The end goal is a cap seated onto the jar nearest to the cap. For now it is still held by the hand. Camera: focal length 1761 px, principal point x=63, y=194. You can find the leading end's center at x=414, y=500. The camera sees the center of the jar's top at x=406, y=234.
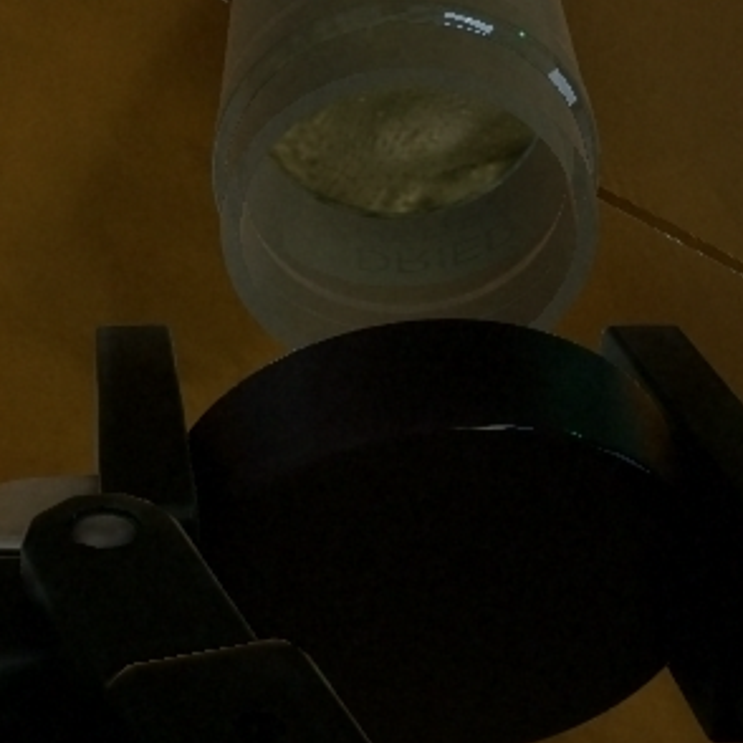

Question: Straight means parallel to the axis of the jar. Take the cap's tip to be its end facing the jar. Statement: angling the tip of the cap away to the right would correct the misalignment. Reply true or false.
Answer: true
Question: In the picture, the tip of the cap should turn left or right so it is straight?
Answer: right
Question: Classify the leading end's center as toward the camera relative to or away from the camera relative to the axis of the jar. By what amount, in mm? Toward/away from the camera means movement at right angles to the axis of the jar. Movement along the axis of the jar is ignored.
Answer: away, 4.6 mm
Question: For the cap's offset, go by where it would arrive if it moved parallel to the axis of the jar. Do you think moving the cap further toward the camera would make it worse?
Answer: No
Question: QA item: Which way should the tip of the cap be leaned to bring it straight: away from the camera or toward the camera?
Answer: The tip should be leaned 10° away from the camera.
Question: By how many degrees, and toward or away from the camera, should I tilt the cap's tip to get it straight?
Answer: 10 degrees, away from the camera.
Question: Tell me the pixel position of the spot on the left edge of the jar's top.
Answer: x=220, y=245
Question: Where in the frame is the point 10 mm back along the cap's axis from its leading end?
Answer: x=432, y=593
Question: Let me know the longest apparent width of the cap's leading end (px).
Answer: 515 px
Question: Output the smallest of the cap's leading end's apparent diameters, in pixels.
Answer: 333 px
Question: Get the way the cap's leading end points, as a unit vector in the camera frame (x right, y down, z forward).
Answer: [0.00, -0.63, 0.77]
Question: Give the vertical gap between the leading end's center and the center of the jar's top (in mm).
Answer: 36.7 mm
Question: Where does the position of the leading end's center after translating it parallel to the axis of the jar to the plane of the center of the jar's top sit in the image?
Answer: x=399, y=272
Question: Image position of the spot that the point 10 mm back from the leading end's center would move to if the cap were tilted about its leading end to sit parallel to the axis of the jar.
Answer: x=419, y=580
